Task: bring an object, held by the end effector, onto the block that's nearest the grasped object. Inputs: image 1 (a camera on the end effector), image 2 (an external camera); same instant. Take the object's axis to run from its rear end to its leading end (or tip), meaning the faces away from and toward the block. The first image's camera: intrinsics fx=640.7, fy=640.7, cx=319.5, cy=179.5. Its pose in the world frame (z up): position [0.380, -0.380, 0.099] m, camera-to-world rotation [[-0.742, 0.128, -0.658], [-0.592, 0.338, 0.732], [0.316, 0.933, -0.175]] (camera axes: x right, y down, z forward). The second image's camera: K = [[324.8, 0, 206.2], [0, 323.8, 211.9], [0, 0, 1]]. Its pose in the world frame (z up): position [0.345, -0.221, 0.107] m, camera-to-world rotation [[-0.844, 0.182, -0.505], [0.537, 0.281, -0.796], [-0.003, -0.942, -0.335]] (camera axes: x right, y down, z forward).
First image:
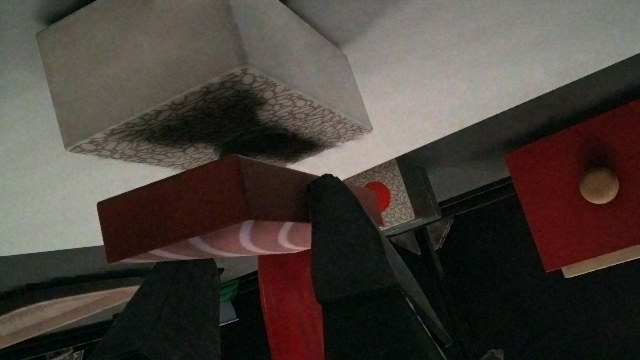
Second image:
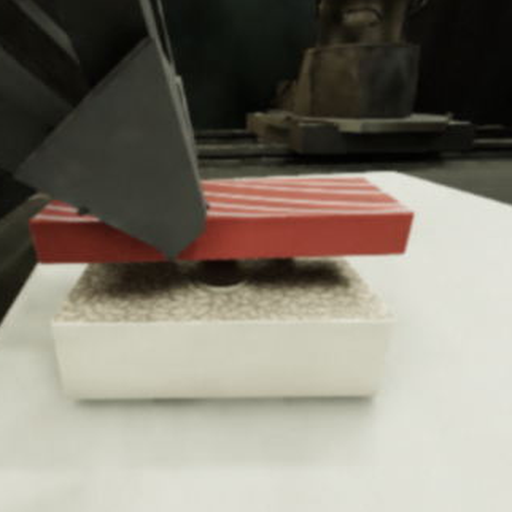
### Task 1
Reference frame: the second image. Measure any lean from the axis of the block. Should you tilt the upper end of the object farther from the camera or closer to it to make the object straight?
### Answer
farther

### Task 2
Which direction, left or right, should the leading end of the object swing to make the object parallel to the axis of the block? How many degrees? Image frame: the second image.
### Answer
1 degree left

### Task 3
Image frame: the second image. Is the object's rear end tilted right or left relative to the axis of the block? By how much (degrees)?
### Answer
1 degree left

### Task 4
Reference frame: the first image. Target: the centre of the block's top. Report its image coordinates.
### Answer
[253, 147]

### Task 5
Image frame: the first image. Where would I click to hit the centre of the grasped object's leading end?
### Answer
[268, 194]

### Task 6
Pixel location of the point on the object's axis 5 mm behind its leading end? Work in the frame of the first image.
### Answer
[274, 218]

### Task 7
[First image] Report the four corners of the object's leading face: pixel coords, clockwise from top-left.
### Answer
[90, 203], [234, 152], [375, 189], [286, 217]

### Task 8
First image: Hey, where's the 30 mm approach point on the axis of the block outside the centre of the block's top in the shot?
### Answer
[299, 290]

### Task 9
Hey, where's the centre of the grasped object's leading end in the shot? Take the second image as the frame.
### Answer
[220, 233]

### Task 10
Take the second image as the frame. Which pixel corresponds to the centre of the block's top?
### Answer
[220, 271]

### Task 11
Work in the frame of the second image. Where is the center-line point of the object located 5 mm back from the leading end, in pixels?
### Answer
[220, 214]

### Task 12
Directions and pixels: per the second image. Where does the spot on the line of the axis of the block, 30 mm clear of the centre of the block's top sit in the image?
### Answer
[221, 150]

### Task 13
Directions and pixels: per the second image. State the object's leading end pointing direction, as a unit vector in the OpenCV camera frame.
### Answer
[0.02, 0.92, 0.39]

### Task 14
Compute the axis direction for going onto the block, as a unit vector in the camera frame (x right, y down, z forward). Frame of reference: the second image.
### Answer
[0.00, 0.94, 0.33]

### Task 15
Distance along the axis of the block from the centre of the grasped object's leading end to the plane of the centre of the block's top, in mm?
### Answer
10.3 mm

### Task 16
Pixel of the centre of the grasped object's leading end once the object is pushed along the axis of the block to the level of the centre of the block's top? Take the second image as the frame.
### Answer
[220, 271]

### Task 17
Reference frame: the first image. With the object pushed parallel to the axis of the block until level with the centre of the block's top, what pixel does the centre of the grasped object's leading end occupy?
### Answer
[253, 147]
